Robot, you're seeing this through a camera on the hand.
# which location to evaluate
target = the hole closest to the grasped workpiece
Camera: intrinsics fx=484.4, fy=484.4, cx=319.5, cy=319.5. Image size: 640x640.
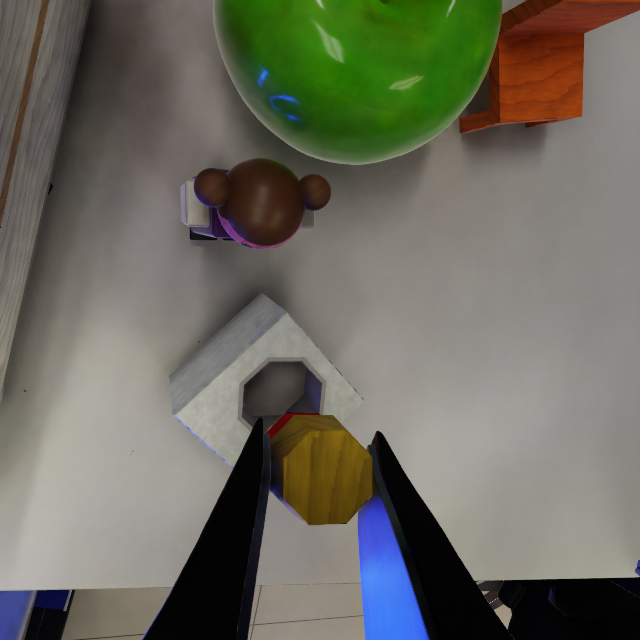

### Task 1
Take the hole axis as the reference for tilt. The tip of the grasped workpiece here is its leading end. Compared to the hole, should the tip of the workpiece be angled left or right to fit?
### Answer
Left.

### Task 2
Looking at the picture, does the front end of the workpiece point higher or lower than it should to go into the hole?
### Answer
lower

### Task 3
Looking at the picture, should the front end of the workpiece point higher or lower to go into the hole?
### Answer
higher

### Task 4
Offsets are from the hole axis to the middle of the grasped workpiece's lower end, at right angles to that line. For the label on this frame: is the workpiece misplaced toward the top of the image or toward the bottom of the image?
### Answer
Bottom

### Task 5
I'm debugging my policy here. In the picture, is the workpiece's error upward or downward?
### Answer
Downward

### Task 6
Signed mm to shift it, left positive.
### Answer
-4 mm

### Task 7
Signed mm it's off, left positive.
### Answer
4 mm
